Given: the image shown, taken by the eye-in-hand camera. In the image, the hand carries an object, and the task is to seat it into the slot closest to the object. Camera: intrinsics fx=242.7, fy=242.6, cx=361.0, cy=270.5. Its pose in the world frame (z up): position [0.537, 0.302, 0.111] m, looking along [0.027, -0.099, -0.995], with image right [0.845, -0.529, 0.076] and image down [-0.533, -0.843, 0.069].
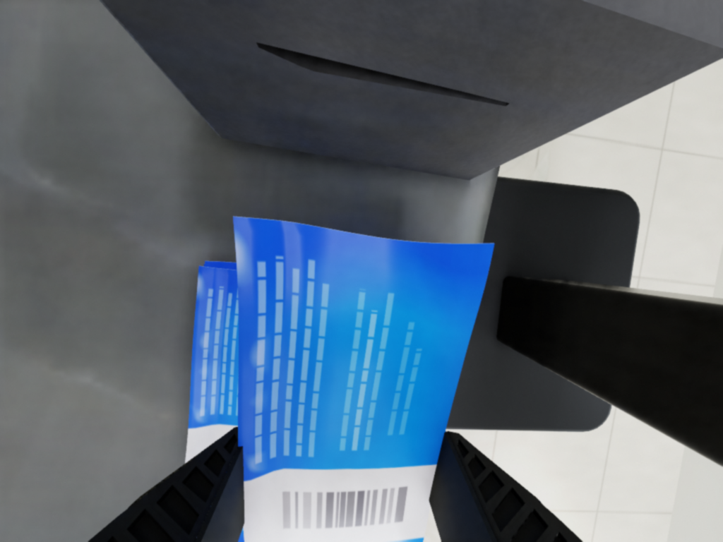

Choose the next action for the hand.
Tilt the object's back end 11° nearer to the camera, pivoting on its leading end. Move the object 4.9 mm further from the camera. Then slide it straight in.

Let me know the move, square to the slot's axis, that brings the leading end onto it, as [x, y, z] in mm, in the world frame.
[0.7, -0.5, -4.9]

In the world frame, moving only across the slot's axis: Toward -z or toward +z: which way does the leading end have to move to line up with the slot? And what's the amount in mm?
4.9 mm -z

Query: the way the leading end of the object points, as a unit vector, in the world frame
[0.59, 0.79, 0.19]

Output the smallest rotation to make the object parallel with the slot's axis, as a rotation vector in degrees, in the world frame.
[-9, 7, -1]

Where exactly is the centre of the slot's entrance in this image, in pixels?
(392, 82)

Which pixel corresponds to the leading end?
(375, 228)

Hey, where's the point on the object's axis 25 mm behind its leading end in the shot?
(363, 333)

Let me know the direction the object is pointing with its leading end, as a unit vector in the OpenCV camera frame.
[0.10, -0.96, -0.25]

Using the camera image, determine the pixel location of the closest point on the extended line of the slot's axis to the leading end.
(376, 230)

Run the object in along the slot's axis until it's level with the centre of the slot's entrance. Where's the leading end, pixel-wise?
(392, 64)
